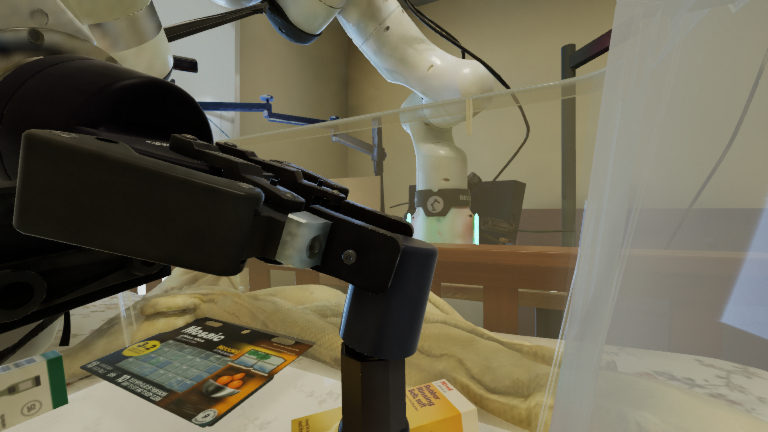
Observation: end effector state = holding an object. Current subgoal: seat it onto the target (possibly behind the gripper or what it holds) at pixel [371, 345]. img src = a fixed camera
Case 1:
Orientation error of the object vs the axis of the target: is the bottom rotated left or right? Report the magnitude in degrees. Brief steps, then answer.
Bottom at (378, 337)
20 mm back along its center line: (387, 292)
If it were straight, that would be at (377, 291)
The difference has a component of 10.5 px right
At about 2.32 px/mm, that's 10.5 / 2.32 = 4.5 mm
Its top leans asin(4.5 / 20) = 13° that way, so its bottom points left
Final answer: 13° left
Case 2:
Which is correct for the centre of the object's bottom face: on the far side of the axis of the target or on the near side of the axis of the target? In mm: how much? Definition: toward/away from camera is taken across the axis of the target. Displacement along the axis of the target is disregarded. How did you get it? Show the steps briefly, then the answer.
Bottom at (378, 337), target at (371, 345)
Gap along the axis ≈ 4.2 mm
Pushed straight on, it lands at (378, 346)
Its miss has a component of 1.1 px to the near side
Scale that way ≈ 1.03 px/mm
Offset = 1.1 / 1.03 = 1.1 mm
Final answer: 1.1 mm to the near side
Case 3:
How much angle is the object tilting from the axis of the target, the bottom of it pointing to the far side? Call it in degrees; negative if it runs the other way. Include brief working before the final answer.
If it were straight, the object would be seen about 67° from end-on
It's seen about 65° from end-on
Its top leans 67 - 65 = 2° to the near side, so its bottom points to the far side
Final answer: 2
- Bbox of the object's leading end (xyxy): [338, 319, 417, 359]
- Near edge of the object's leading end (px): (378, 358)
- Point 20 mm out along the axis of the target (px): (371, 300)
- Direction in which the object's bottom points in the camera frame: [-0.21, 0.98, 0.06]
